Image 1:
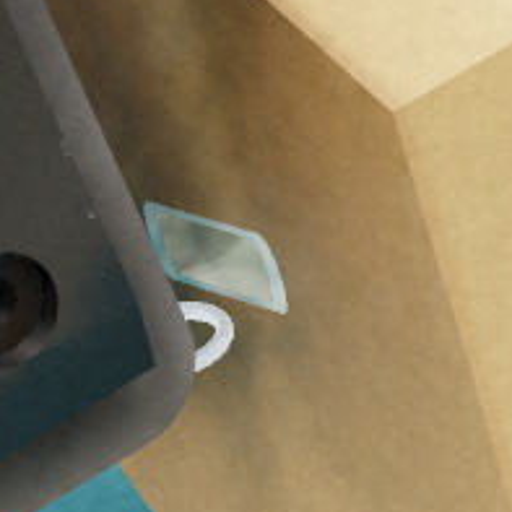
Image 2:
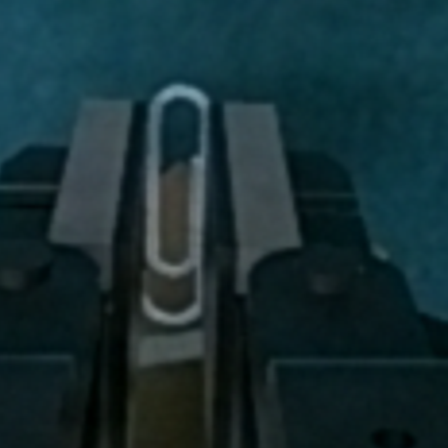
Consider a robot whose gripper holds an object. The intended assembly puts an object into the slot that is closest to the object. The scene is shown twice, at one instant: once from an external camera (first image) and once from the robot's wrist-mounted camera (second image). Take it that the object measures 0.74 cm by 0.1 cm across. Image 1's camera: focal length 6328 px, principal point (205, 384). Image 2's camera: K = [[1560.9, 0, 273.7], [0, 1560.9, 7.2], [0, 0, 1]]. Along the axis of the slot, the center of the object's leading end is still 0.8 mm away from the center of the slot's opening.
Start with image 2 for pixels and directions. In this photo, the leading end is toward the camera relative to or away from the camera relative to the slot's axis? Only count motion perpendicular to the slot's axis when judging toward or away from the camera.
Away

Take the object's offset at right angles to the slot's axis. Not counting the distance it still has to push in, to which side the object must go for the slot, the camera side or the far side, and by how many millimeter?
To the camera side, 3.3 mm.

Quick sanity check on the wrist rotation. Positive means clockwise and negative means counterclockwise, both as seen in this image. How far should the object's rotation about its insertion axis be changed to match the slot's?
-6°

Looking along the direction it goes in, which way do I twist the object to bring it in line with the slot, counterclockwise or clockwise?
Twist it 6° counterclockwise.

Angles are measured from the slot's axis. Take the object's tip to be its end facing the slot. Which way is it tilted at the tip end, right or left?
left

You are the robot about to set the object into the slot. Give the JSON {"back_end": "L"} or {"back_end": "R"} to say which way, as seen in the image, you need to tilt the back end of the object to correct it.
{"back_end": "L"}
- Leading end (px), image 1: (226, 314)
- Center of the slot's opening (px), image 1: (214, 256)
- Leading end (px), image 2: (171, 323)
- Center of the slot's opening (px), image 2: (177, 346)
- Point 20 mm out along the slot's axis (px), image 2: (145, 182)
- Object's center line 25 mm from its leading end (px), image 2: (176, 113)
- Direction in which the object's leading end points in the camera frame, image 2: [-0.05, 0.93, 0.37]
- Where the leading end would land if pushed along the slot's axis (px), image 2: (172, 329)
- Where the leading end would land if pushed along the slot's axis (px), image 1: (236, 308)

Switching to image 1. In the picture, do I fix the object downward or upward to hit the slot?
Fix it upward in the picture.

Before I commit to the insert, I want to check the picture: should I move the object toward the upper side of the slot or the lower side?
Move it toward the upper side in the picture.
